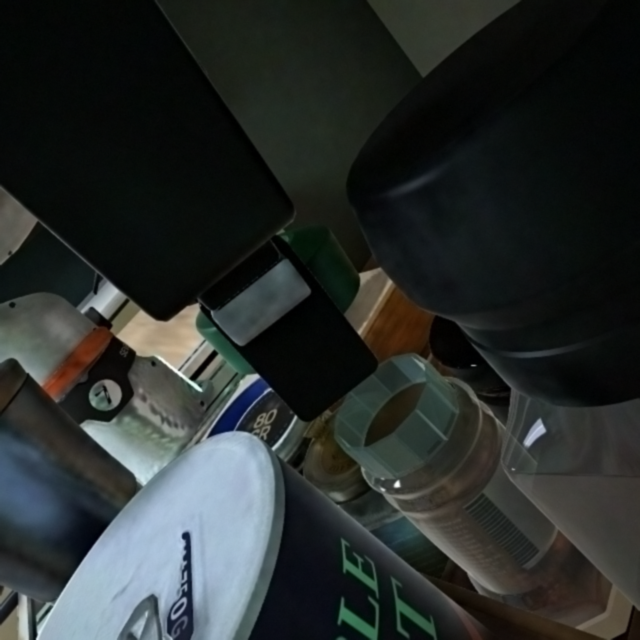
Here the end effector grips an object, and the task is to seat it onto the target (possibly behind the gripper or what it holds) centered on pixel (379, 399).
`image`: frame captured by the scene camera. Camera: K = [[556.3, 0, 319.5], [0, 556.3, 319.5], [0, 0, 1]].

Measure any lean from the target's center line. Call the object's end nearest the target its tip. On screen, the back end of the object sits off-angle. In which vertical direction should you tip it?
Down
